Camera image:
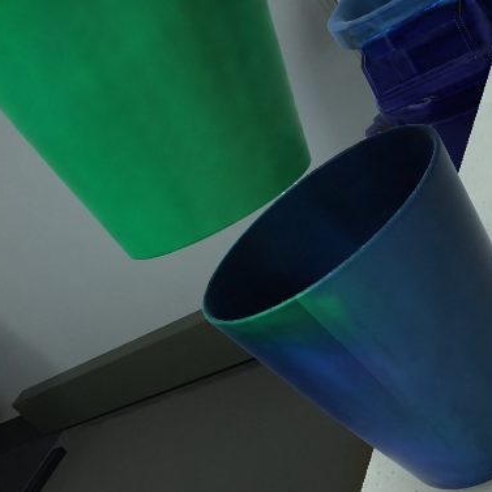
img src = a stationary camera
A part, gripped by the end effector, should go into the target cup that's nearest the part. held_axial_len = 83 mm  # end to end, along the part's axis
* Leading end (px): (219, 206)
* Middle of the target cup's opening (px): (312, 218)
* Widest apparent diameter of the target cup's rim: 285 px
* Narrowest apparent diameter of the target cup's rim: 89 px
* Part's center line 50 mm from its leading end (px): (118, 19)
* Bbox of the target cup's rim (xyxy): [205, 127, 433, 319]
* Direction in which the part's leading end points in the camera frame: [0.46, 0.85, 0.27]
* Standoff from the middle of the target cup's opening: 21.7 mm
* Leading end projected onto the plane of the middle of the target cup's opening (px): (273, 268)
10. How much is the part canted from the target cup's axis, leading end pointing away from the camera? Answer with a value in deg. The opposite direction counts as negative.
-1.8
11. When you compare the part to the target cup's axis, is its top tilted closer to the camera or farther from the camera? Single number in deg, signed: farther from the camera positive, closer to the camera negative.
+1.8
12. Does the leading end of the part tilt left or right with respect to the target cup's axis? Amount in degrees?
Left, 12.0 degrees
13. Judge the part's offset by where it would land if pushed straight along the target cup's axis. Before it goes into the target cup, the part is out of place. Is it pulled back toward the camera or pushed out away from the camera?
Pulled back
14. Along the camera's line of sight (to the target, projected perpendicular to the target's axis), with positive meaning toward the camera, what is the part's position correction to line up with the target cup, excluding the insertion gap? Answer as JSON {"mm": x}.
{"mm": -10.8}
